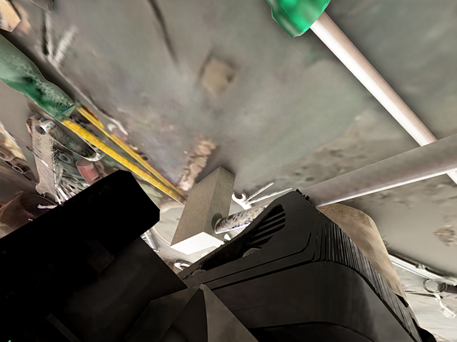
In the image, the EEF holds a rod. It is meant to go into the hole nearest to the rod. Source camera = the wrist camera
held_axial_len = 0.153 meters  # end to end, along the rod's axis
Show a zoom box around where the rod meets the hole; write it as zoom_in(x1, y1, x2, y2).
zoom_in(170, 170, 270, 270)
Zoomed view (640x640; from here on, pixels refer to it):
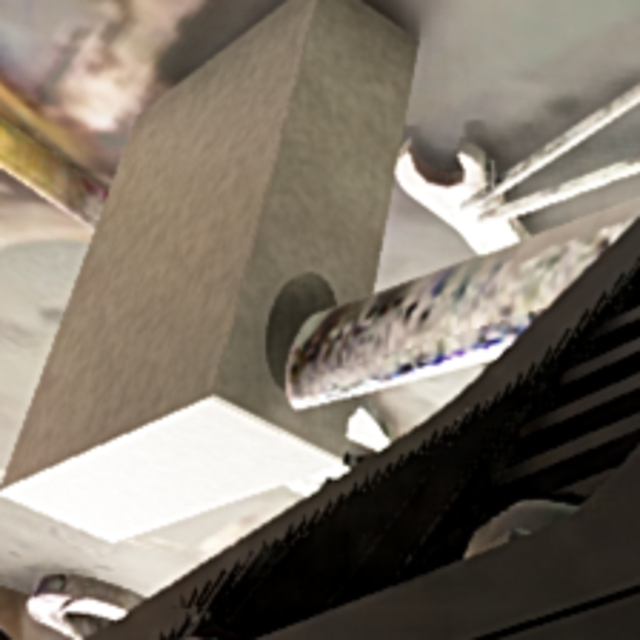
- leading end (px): (307, 360)
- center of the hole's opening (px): (303, 331)
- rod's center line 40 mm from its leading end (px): (508, 297)
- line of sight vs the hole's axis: 40.6°
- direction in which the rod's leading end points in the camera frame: [-0.58, 0.38, 0.72]
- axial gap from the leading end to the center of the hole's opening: 1.4 mm
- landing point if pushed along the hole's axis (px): (301, 363)
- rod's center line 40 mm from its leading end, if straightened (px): (524, 265)
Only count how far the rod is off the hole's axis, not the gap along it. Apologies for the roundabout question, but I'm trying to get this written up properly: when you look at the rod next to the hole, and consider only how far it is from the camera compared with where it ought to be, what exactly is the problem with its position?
It's too close to the camera
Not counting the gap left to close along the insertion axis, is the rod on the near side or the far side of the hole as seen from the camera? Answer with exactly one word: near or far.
near
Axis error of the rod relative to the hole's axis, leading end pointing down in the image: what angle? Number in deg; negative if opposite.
-3.4
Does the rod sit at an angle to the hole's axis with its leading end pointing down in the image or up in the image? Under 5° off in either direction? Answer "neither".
neither
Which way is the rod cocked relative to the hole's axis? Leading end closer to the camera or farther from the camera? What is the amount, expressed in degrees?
farther, 6.2°
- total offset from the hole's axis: 4.4 mm
